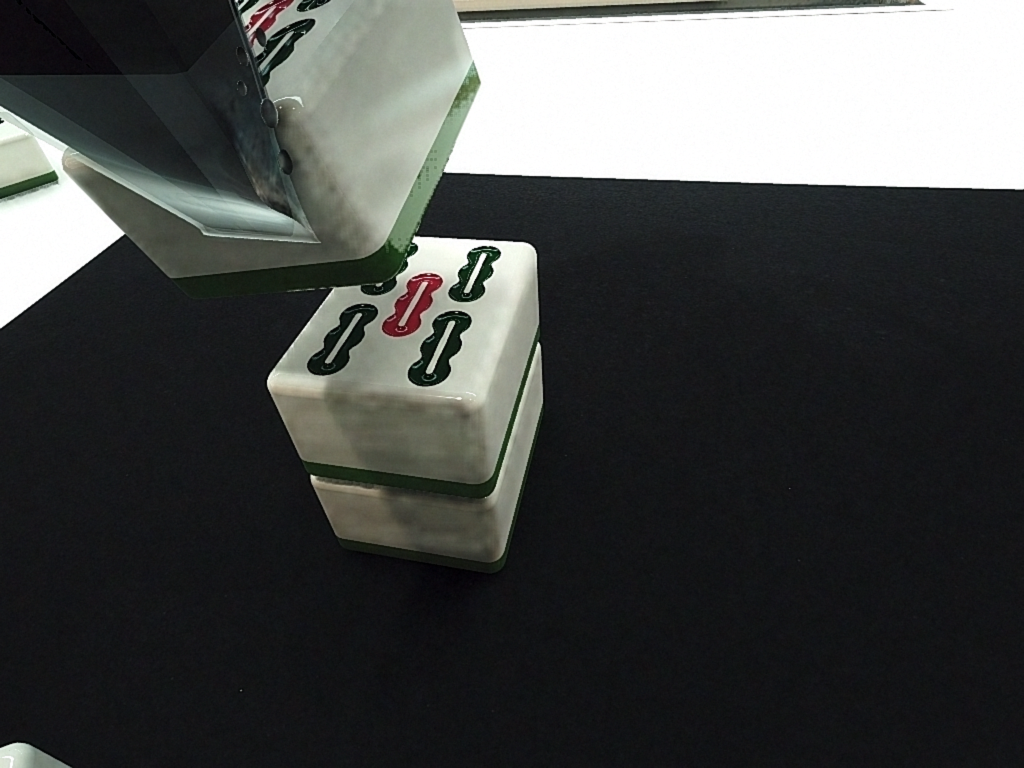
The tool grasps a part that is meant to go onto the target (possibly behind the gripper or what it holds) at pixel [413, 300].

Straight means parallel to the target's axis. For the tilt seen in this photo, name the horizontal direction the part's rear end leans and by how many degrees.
Left, 15.8°

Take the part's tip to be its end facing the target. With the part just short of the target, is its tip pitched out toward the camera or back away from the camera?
Back away from the camera

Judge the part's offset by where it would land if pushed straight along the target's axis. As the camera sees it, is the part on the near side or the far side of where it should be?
the far side

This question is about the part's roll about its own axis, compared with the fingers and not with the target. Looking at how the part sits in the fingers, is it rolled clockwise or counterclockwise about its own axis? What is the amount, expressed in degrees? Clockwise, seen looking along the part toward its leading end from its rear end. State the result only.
clockwise, 0.2°

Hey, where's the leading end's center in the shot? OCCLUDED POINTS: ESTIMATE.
(346, 185)

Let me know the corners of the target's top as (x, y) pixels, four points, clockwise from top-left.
(374, 229), (538, 240), (472, 405), (255, 377)

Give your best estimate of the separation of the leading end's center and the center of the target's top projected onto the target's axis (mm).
19.7 mm

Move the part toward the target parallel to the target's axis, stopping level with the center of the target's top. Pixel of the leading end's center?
(376, 298)

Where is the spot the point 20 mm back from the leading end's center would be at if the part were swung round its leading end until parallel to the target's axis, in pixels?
(305, 28)
